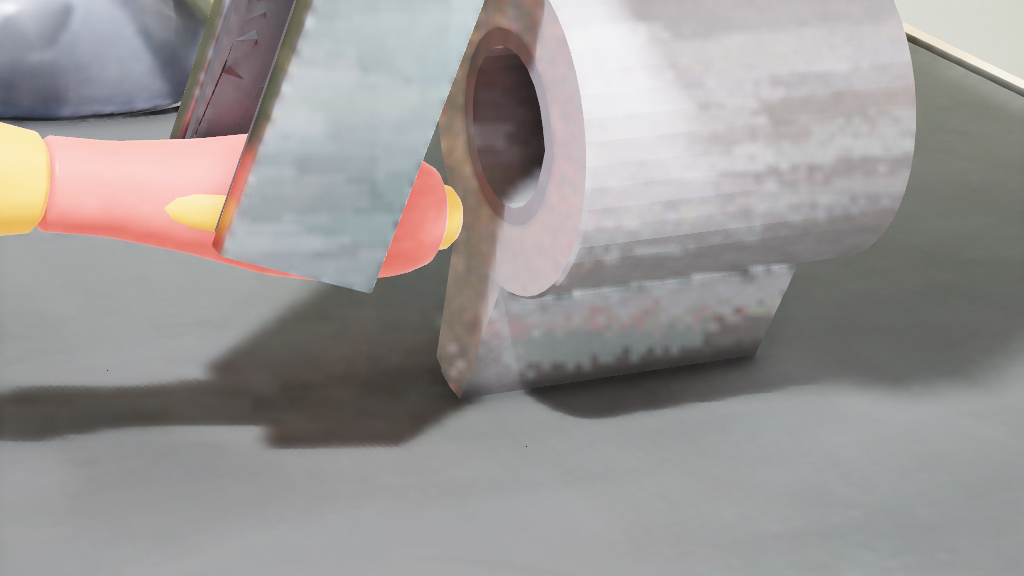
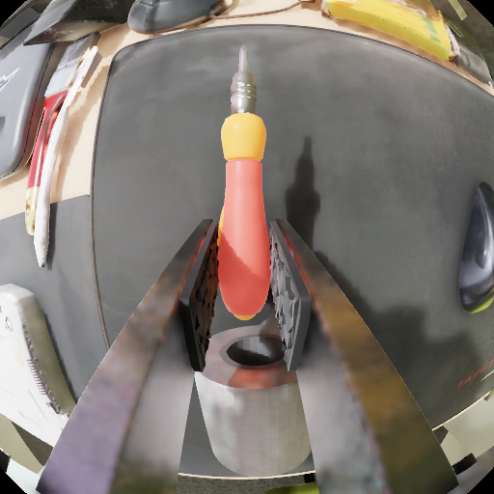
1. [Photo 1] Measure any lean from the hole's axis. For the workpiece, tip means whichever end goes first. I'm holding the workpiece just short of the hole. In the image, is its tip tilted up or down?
Down
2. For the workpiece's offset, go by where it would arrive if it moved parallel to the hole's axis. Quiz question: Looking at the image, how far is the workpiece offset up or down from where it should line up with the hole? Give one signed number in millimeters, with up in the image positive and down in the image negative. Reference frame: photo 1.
-12.4 mm
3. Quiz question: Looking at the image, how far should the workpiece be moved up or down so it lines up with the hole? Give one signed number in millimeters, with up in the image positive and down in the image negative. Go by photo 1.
+12.4 mm
